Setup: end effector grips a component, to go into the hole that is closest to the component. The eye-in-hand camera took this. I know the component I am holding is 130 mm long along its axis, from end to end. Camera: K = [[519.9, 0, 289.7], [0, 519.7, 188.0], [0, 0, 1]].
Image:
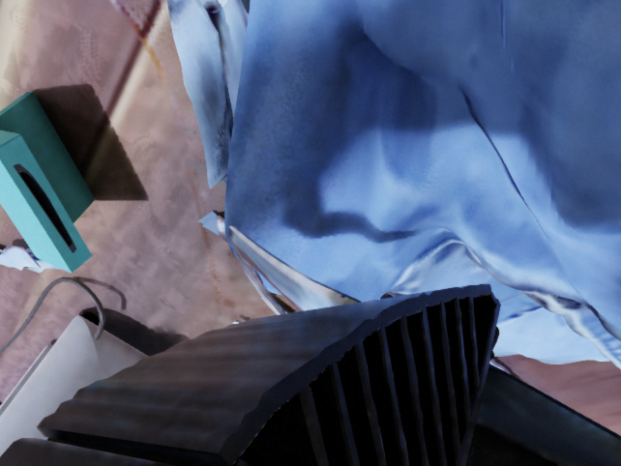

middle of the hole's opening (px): (49, 209)
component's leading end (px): (251, 278)
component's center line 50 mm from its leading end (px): (324, 318)
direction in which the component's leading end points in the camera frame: [-0.41, -0.02, 0.91]
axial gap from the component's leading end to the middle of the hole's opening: 115 mm
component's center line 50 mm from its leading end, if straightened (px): (394, 327)
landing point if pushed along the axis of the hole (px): (57, 212)

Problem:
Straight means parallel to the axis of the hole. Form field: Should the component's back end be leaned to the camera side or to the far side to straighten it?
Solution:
The back end should be leaned 31° to the far side.

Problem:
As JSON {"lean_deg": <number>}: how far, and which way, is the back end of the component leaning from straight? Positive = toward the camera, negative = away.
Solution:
{"lean_deg": 31}

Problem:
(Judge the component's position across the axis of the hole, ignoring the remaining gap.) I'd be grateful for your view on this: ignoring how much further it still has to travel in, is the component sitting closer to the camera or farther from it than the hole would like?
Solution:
farther
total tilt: 31 deg
